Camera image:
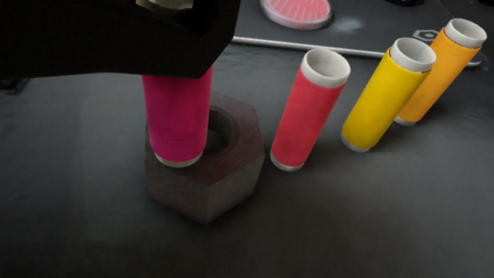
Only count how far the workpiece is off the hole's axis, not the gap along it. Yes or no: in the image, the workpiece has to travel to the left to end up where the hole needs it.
No

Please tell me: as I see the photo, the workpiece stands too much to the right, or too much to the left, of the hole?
Too much to the left

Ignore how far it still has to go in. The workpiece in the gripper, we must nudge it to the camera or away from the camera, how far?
Away from the camera, 9.4 mm.

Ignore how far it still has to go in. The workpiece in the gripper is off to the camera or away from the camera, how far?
To the camera, 9.4 mm.
